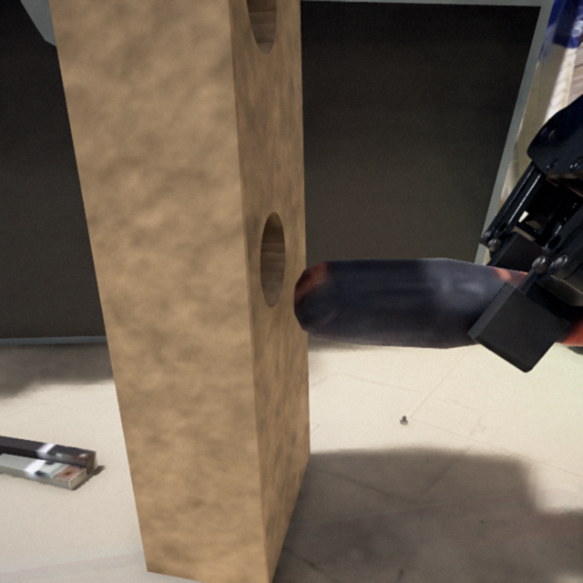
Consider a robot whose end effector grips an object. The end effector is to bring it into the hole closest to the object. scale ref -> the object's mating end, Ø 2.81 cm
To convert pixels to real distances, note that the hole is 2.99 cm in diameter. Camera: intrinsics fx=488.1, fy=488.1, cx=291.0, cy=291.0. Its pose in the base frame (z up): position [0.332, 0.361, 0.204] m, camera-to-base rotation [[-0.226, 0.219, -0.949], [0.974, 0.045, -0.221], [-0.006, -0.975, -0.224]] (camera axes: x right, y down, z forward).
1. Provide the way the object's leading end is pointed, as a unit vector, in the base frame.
[0.12, -0.99, 0.01]
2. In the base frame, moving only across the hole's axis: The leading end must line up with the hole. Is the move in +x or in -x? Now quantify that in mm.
4.9 mm +x
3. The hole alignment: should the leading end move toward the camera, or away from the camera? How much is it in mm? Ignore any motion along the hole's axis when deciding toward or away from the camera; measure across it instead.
7.6 mm toward
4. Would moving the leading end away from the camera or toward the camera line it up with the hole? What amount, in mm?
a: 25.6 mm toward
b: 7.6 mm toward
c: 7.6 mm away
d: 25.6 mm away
b
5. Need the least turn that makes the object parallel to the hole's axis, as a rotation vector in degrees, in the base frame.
[0, 0, -7]
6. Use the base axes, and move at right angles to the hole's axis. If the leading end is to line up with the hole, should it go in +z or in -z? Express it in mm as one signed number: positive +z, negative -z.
+13.6
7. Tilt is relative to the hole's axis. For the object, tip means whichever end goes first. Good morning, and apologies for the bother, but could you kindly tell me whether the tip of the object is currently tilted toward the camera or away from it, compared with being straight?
Toward
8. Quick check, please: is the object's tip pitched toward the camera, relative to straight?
Yes
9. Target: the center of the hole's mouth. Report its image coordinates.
[273, 259]
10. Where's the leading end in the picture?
[294, 299]
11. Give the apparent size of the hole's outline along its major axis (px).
96
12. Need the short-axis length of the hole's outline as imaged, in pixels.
25
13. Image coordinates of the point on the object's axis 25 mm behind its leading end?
[372, 301]
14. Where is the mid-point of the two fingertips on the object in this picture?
[486, 327]
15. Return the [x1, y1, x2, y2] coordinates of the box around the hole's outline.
[260, 211, 285, 307]
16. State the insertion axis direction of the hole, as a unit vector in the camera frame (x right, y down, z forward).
[-0.97, -0.05, 0.22]
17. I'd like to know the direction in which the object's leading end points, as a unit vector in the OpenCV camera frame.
[-0.99, -0.02, 0.10]
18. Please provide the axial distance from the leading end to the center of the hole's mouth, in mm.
5.2
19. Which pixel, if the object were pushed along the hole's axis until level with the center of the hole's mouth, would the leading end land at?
[278, 298]
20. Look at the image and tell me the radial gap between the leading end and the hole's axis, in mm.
14.5
